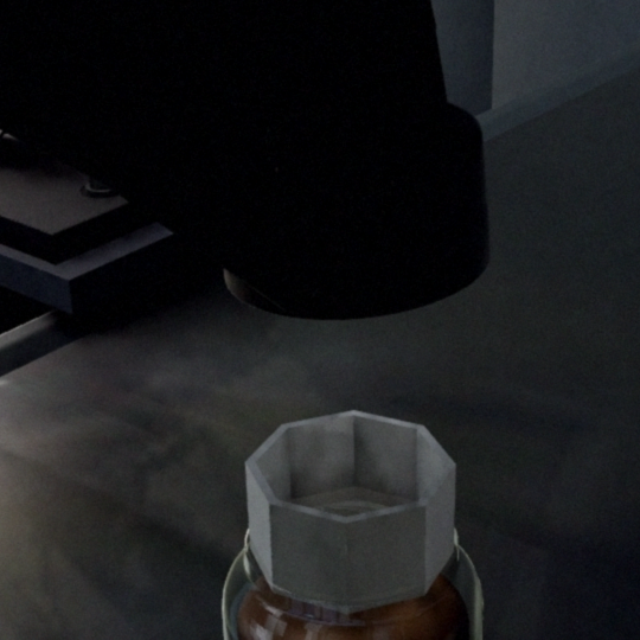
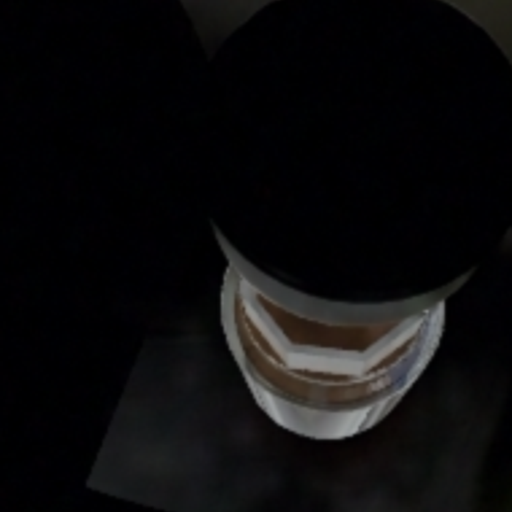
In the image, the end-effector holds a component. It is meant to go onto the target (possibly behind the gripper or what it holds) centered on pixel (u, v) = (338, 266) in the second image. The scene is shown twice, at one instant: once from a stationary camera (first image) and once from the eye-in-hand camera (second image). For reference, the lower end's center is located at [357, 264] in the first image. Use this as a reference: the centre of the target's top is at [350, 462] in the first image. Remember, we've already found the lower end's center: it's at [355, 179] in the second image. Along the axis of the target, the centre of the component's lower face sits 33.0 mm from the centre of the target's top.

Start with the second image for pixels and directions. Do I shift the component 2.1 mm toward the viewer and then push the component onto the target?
Not yet. Tilt the component's tail end 5° away from the viewer, pivoting on its lower end. Then make that move, and guide it straight on.
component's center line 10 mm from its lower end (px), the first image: [350, 196]
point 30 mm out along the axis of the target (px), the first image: [346, 280]
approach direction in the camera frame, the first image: [0.03, 0.90, 0.43]
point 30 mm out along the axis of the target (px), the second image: [347, 202]
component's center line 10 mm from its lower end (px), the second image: [359, 154]
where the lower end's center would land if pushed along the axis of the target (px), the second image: [343, 254]
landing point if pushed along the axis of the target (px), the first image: [361, 467]
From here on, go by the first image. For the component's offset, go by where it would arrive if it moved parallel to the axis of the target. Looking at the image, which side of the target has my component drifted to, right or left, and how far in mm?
Right, 1.6 mm
